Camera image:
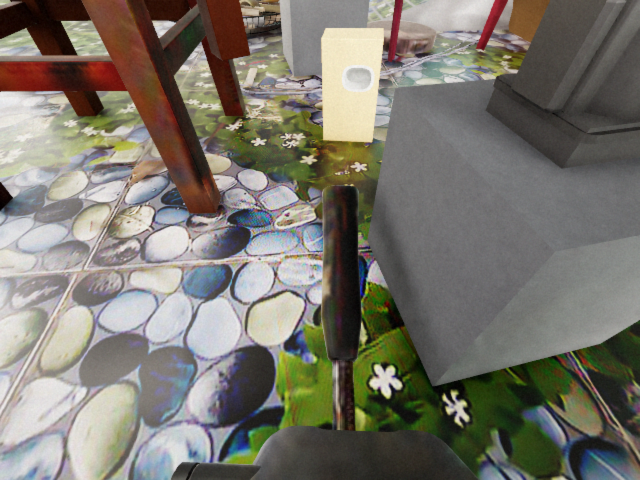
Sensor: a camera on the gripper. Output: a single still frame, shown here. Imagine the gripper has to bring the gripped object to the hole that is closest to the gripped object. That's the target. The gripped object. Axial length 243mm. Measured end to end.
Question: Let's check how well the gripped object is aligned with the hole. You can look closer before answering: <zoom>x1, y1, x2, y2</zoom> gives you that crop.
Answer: <zoom>140, 0, 510, 370</zoom>
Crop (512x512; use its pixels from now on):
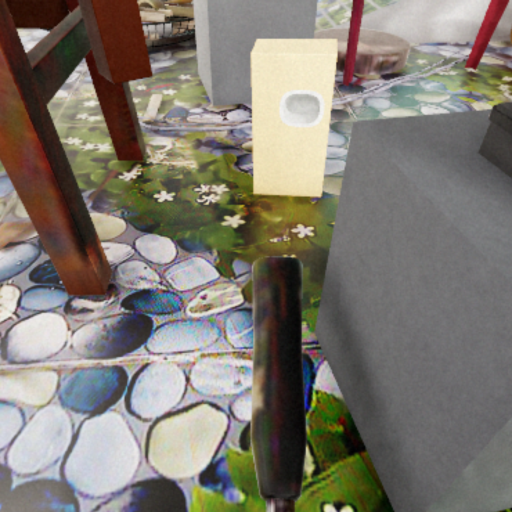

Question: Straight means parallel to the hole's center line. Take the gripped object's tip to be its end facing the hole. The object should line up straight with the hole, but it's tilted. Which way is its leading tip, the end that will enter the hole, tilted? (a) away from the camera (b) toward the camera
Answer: b

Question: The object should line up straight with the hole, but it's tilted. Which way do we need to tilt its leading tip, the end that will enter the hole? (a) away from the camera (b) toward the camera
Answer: a

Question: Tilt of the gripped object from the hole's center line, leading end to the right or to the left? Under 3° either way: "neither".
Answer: left

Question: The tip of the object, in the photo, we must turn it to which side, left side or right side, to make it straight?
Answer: right

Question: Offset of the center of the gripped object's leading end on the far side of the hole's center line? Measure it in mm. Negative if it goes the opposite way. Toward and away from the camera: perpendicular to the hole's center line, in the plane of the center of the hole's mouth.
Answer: 13
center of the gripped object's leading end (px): x=277, y=266
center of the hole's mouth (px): x=301, y=109
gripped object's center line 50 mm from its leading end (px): x=277, y=341

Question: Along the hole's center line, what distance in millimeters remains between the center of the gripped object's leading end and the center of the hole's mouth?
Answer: Hard to tell at this size: about 171 to 214 mm. A closer look would help.
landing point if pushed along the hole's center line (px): x=297, y=123
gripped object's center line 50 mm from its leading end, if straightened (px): x=268, y=328
